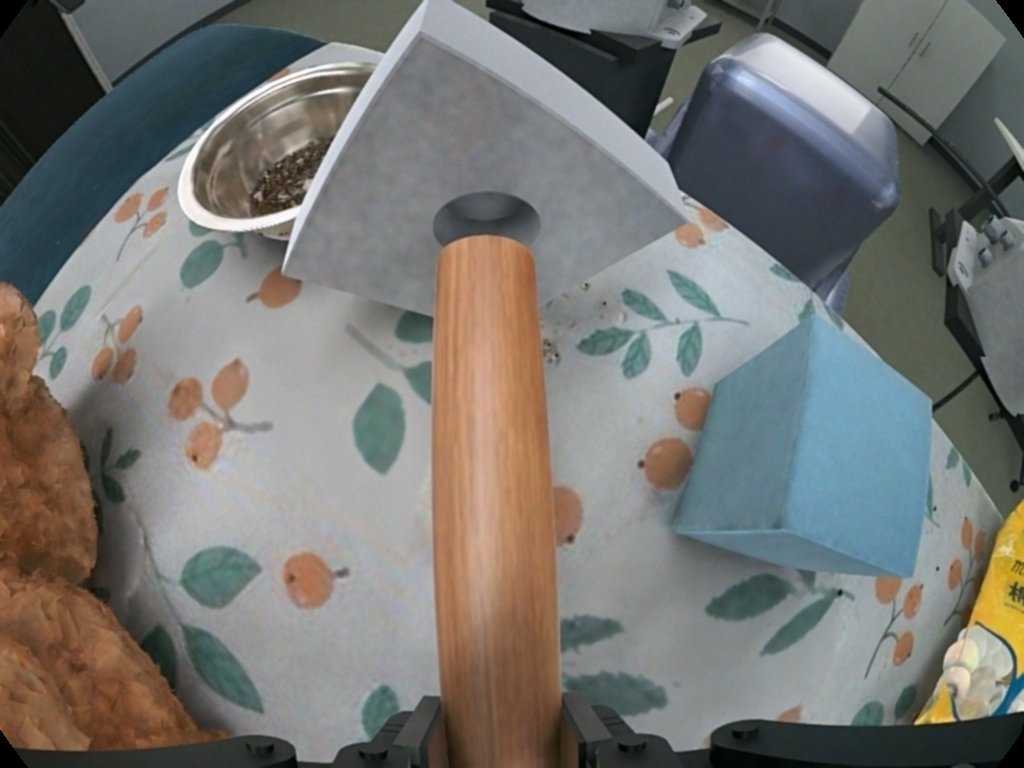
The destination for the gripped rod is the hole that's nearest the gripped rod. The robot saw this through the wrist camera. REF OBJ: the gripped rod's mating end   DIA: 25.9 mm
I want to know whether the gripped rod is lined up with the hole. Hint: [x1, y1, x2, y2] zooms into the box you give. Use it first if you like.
[190, 100, 790, 700]
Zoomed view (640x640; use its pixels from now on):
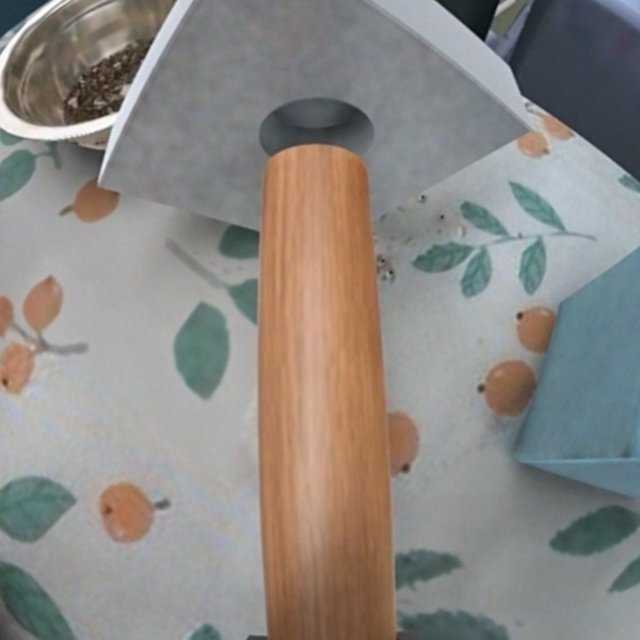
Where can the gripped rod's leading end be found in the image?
[315, 172]
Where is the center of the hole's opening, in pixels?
[316, 137]
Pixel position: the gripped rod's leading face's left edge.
[262, 174]
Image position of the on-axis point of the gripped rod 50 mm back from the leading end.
[319, 381]
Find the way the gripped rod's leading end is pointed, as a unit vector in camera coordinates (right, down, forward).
[-0.04, -0.97, 0.26]
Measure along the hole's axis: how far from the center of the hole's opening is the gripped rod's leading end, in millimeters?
13.1 mm
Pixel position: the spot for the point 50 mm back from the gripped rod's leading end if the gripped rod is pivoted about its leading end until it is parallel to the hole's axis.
[322, 379]
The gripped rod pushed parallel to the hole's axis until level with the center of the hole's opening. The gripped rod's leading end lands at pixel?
[314, 132]
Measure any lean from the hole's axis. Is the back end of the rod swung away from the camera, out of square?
Yes
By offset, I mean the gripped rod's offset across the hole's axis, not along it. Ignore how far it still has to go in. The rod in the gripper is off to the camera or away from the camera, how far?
To the camera, 1.8 mm.
